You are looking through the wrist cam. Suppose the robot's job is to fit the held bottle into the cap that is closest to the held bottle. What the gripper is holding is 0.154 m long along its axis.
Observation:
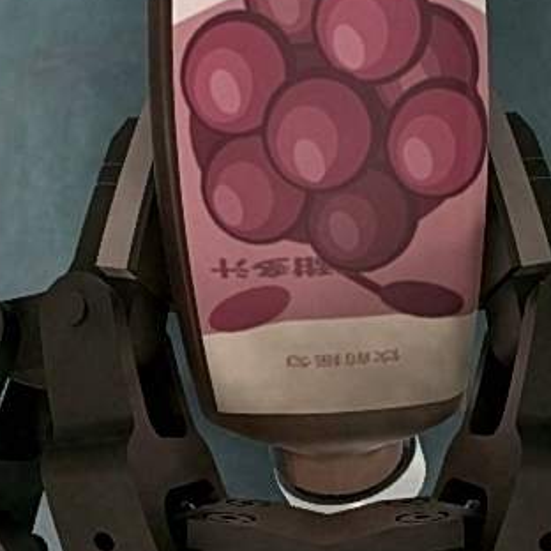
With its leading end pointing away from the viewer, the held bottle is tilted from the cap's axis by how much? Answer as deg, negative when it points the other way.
8
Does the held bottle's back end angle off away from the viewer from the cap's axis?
No
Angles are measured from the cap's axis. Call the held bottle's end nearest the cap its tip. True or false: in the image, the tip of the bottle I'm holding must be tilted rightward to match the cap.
True
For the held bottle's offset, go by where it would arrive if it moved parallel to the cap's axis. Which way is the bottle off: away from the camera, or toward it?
toward
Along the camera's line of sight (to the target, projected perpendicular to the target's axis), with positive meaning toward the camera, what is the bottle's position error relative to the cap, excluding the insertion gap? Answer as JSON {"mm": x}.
{"mm": 3}
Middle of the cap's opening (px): [344, 452]
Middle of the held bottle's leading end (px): [335, 444]
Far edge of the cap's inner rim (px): [328, 416]
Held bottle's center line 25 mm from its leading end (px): [332, 378]
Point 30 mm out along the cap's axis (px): [311, 373]
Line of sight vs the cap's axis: 46 deg
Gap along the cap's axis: 7 mm
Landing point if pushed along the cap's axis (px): [342, 459]
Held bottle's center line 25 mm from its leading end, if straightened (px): [307, 375]
